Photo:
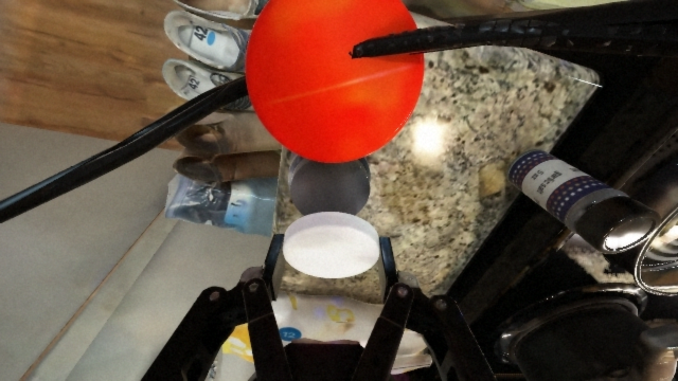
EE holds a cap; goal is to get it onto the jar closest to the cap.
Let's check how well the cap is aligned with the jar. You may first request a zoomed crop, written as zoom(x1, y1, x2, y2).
zoom(230, 140, 430, 340)
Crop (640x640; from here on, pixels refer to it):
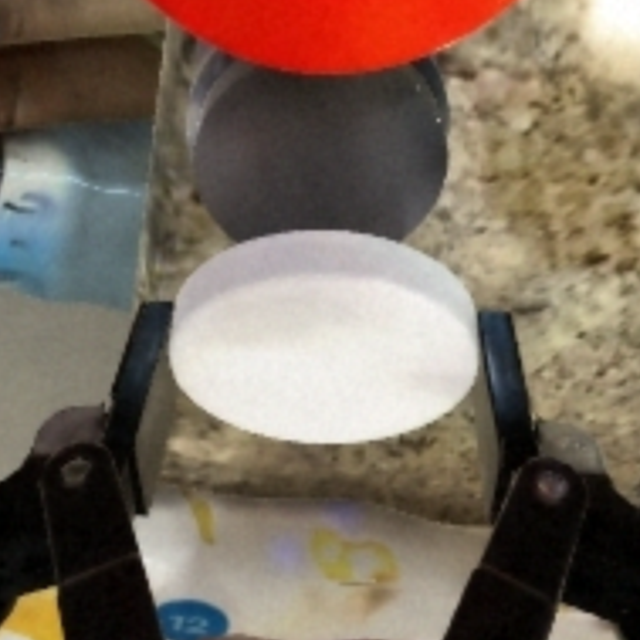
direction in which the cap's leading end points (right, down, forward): [0.02, -0.71, 0.71]
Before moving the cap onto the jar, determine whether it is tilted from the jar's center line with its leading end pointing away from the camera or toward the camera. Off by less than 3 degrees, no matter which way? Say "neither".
toward
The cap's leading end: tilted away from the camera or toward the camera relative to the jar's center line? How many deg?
11 degrees toward
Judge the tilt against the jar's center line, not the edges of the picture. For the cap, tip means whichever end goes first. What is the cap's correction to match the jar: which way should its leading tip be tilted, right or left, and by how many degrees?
Left, 6 degrees
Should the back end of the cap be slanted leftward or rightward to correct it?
It should be slanted rightward.
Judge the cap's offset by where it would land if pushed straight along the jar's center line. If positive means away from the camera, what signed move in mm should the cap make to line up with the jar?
-25.6 mm
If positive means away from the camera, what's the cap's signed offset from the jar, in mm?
+25.6 mm
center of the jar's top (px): (322, 169)
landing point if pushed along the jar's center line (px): (319, 257)
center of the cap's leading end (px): (325, 326)
